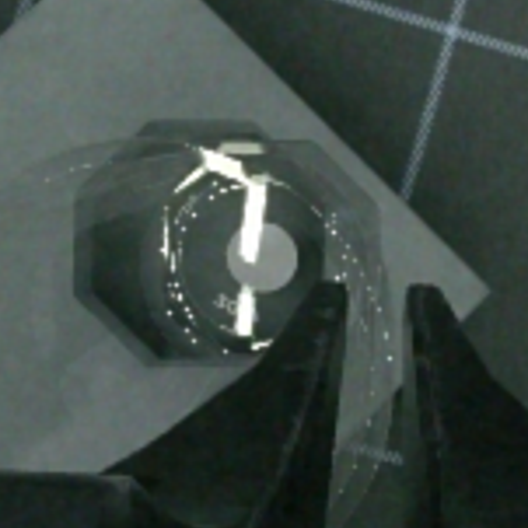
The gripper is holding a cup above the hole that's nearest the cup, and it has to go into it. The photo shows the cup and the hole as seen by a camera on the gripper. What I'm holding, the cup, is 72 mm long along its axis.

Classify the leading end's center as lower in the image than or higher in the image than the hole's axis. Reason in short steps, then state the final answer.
Leading end at [270, 249], hole at [201, 242]
Gap along the axis ≈ 12.0 mm
Pushed straight in, it lands at [271, 250]
Its miss has a component of 8.2 px down in the image
Scale that way ≈ 4.79 px/mm
Offset = 8.2 / 4.79 = 1.7 mm
Final answer: lower
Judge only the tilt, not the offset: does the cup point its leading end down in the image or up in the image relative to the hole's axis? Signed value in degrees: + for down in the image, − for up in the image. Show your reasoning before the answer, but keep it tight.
Leading end at [270, 249]
50 mm back along its center line: [198, 327]
If it were straight, that would be at [262, 244]
The difference has a component of 83.1 px down in the image
At about 6.62 px/mm, that's 83.1 / 6.62 = 12.6 mm
Its rear end leans asin(12.6 / 50) = 15° that way, so its leading end points up in the image
Final answer: -15
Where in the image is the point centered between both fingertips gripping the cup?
[379, 271]
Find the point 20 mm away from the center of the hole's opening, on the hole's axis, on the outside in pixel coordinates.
[191, 239]
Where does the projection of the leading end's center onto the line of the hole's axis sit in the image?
[195, 240]
